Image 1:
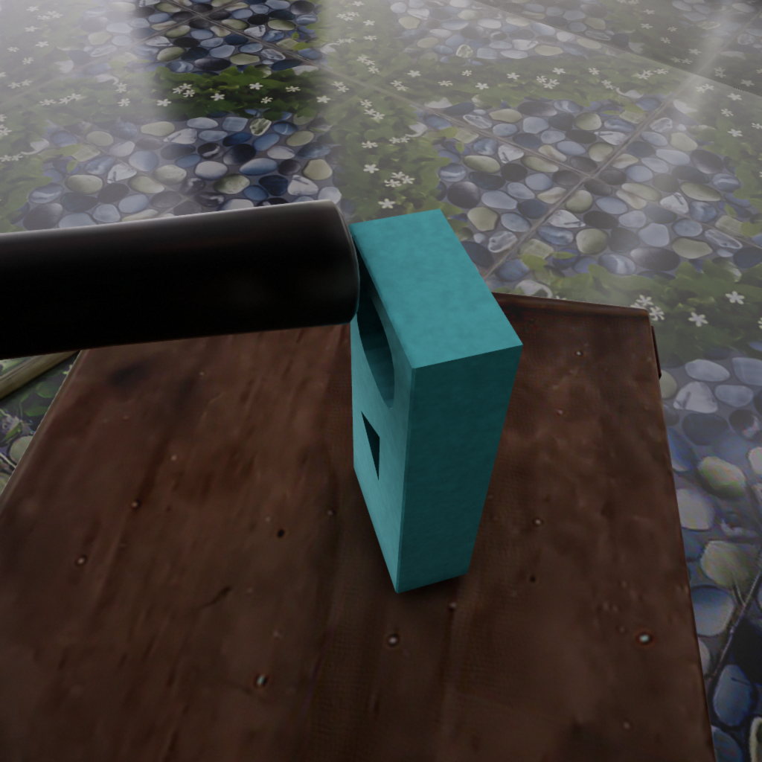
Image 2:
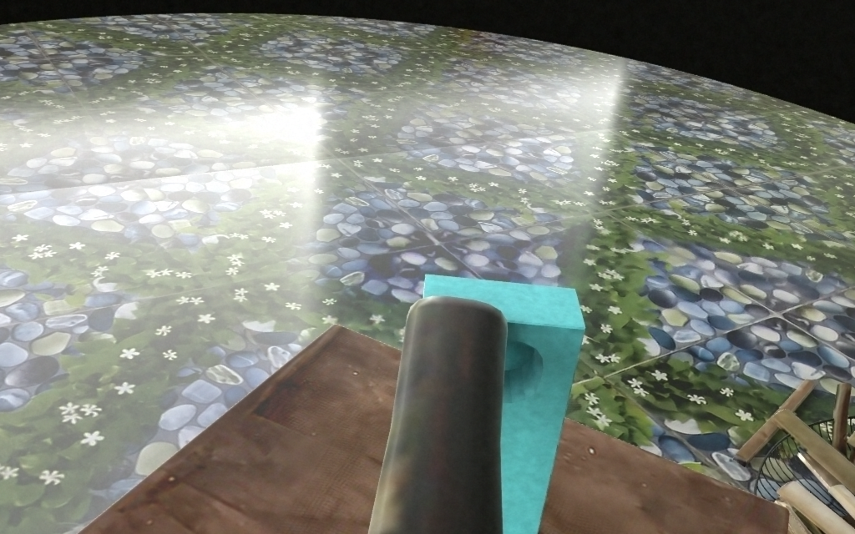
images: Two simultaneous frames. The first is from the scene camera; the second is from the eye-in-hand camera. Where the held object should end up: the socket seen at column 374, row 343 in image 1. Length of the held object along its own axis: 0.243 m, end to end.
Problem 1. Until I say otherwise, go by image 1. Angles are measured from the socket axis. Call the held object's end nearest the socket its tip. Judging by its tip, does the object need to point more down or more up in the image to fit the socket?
up
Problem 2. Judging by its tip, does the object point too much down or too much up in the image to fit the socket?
down
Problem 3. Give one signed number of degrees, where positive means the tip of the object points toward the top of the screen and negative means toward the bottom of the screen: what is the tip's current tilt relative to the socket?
-4
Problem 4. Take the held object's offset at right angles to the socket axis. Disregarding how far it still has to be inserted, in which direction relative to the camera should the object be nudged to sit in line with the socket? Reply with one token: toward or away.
away
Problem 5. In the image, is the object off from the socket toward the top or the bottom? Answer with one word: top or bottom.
top
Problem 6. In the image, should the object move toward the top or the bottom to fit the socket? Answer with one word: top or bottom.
bottom
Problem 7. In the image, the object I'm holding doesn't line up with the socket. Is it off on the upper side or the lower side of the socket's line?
upper
